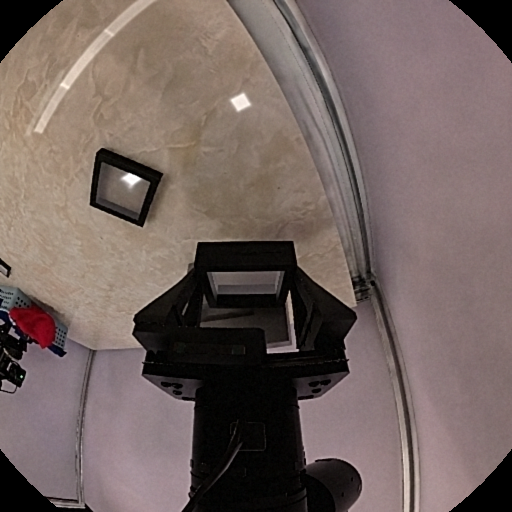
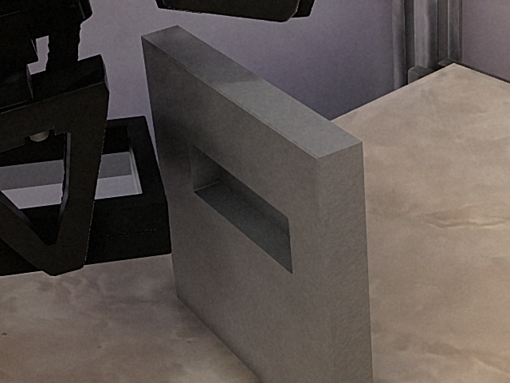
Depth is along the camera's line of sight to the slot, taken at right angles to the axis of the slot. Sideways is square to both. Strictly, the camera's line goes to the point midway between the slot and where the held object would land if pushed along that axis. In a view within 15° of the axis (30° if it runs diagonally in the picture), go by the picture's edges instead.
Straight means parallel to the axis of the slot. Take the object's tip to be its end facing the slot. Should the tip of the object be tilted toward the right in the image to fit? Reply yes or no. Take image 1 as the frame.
yes
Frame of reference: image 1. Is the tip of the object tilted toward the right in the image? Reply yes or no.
no
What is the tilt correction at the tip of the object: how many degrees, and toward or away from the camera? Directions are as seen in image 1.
14.8° toward the camera
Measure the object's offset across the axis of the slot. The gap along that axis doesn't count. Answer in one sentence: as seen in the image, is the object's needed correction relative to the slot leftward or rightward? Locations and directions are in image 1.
Its needed correction is leftward.
